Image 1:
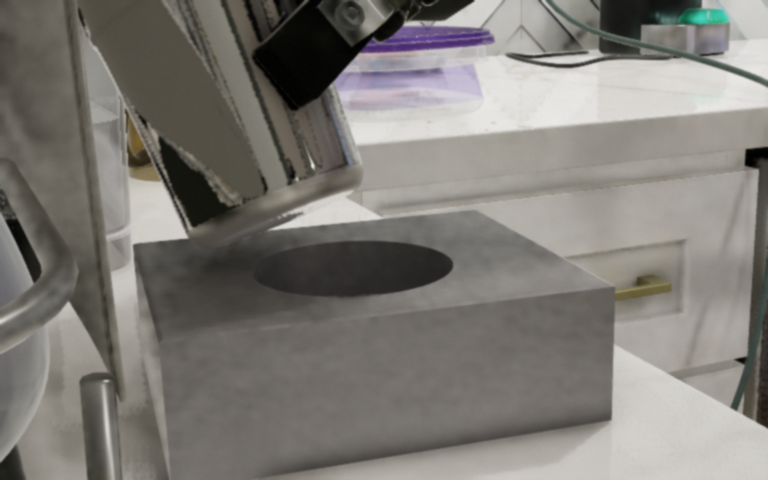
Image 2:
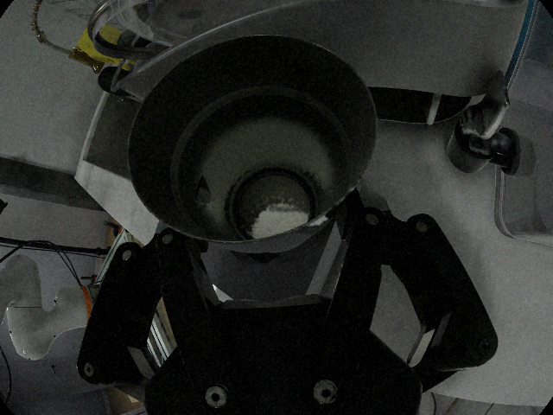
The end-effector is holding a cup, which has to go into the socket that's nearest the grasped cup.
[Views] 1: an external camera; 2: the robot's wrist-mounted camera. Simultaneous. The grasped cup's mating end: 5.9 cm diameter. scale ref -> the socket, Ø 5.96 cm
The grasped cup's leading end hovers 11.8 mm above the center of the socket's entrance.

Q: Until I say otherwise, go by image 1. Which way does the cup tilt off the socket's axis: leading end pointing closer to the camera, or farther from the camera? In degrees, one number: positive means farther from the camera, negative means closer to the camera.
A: -16

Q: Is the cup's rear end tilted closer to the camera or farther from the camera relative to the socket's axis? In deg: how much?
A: Farther, 16°

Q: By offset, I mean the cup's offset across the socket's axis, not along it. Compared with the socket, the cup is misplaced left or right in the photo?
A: Left

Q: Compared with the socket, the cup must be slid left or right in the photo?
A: Right

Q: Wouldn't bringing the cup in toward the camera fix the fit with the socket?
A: Yes

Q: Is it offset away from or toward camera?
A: Away
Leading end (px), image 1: x=283, y=219
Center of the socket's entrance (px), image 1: x=352, y=266
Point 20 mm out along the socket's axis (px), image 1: x=350, y=200
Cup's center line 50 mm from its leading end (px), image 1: x=222, y=68
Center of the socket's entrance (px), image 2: x=254, y=223
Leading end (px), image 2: x=274, y=208
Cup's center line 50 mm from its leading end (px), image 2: x=264, y=177
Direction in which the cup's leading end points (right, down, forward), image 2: [0.08, 0.27, 0.96]
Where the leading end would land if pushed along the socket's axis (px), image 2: x=282, y=210
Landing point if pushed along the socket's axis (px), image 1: x=285, y=256
